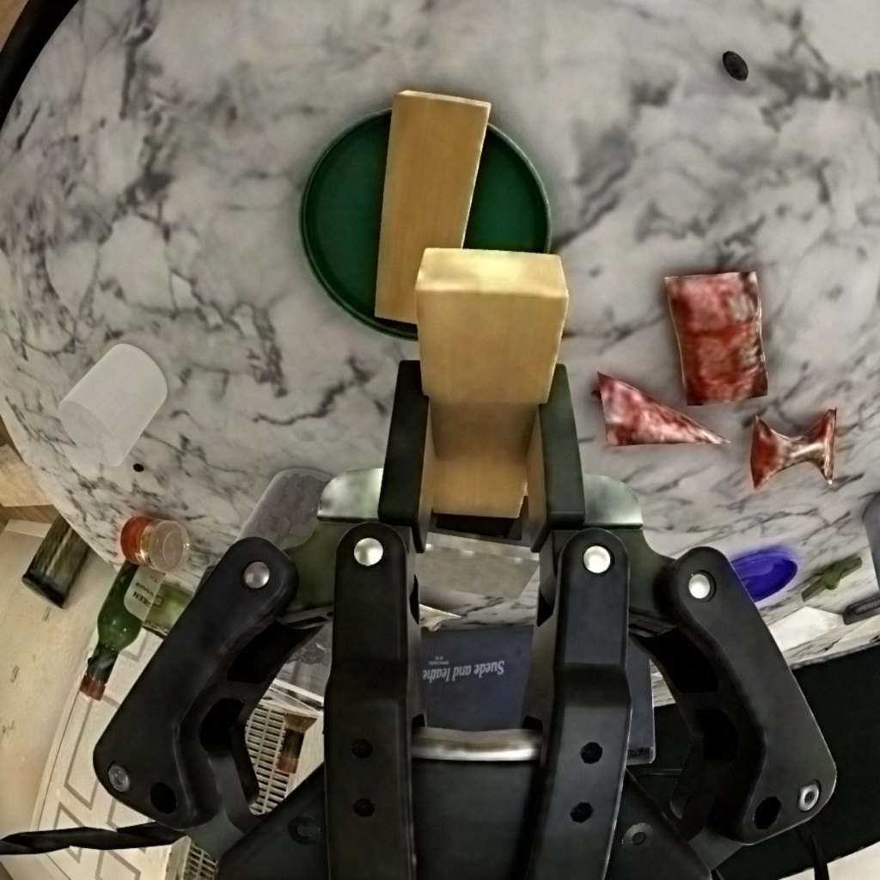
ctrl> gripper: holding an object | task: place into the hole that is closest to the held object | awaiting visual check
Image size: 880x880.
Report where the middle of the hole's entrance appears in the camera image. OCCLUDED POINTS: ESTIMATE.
[481, 513]
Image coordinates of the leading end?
[476, 495]
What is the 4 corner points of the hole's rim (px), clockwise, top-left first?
[442, 486], [522, 499], [521, 541], [435, 527]
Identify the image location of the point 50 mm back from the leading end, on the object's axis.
[486, 374]
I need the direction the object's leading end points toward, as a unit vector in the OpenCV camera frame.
[0.03, 0.61, 0.80]
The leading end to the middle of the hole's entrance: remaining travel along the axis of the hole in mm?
4.7 mm
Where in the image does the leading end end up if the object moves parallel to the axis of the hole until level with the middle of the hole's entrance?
[474, 504]
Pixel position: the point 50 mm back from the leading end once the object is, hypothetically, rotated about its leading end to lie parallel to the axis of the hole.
[514, 360]
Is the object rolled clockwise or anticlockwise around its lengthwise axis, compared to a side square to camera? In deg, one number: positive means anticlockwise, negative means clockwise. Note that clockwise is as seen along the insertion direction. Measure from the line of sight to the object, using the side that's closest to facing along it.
1
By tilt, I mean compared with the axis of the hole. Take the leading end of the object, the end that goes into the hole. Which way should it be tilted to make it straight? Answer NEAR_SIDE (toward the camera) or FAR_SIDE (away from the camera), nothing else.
NEAR_SIDE
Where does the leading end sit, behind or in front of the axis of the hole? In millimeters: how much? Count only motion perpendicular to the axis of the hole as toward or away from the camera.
Behind, 2.7 mm
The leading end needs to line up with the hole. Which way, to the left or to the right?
Right
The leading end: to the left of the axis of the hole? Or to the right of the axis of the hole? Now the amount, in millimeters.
Left, 2.8 mm
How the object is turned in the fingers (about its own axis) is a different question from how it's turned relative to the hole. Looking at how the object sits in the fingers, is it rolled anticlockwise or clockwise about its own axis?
Clockwise
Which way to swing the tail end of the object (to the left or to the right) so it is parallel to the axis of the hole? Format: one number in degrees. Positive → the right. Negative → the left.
5
